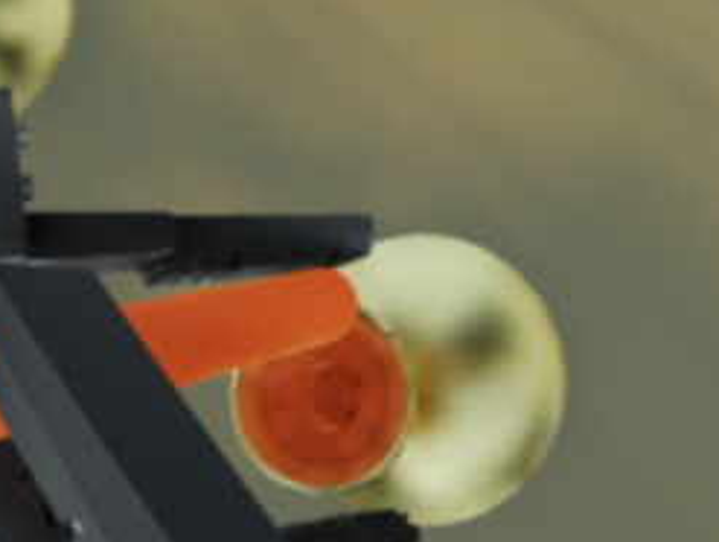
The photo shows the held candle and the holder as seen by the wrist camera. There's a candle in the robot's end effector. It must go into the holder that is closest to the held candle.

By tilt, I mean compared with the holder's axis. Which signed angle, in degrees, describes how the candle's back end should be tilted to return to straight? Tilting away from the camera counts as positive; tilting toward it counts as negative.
-7°
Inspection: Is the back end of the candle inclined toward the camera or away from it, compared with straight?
The back end is inclined 7° away from the camera.
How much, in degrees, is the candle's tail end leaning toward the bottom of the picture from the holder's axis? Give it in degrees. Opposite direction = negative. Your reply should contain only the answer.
6
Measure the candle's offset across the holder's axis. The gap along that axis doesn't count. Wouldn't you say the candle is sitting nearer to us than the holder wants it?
Yes
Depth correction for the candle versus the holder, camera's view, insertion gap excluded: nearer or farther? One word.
farther
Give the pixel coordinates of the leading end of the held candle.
[326, 304]
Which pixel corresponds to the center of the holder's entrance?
[319, 397]
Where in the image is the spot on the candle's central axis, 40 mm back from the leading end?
[195, 336]
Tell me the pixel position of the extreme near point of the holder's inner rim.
[402, 392]
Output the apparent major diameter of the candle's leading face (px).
74 px
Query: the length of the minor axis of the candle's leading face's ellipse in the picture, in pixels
66 px
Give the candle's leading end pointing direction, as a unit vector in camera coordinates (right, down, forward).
[0.45, -0.02, 0.89]
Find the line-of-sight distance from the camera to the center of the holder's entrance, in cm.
22.7 cm
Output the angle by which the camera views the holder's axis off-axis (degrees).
20°
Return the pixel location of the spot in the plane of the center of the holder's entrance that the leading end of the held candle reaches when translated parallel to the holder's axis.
[373, 306]
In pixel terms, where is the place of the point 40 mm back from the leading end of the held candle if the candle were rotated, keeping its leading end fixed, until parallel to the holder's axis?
[223, 299]
